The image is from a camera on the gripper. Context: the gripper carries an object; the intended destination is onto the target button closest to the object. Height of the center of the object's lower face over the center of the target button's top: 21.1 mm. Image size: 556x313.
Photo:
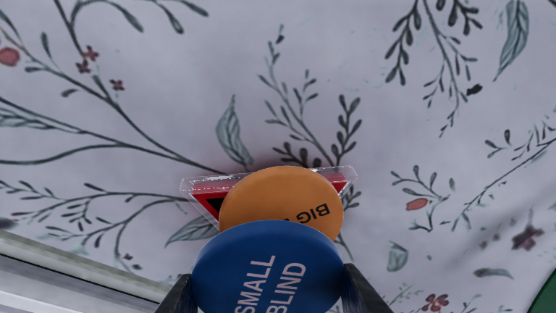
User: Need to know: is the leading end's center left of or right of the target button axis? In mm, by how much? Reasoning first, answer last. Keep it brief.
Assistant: Leading end at (268, 273), target button at (282, 225)
Gap along the axis ≈ 21.1 mm
Pushed straight on, it lands at (263, 228)
Its miss has a component of 19.6 px left
Scale that way ≈ 2.59 px/mm
Offset = 19.6 / 2.59 = 7.6 mm
=> 7.6 mm left
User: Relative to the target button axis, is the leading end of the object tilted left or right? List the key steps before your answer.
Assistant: Leading end at (268, 273)
10 mm back along its center line: (269, 301)
If it were straight, that would be at (271, 301)
The difference has a component of 2.0 px left
At about 3.31 px/mm, that's 2.0 / 3.31 = 0.6 mm
Its tail end leans asin(0.6 / 10) = 3° that way, so its leading end points right
=> right
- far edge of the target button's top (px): (288, 267)
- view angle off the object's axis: 52°
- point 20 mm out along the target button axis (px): (290, 268)
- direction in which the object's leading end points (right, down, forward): [-0.06, -0.53, 0.84]
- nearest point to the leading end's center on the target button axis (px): (291, 270)
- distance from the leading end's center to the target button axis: 7.6 mm
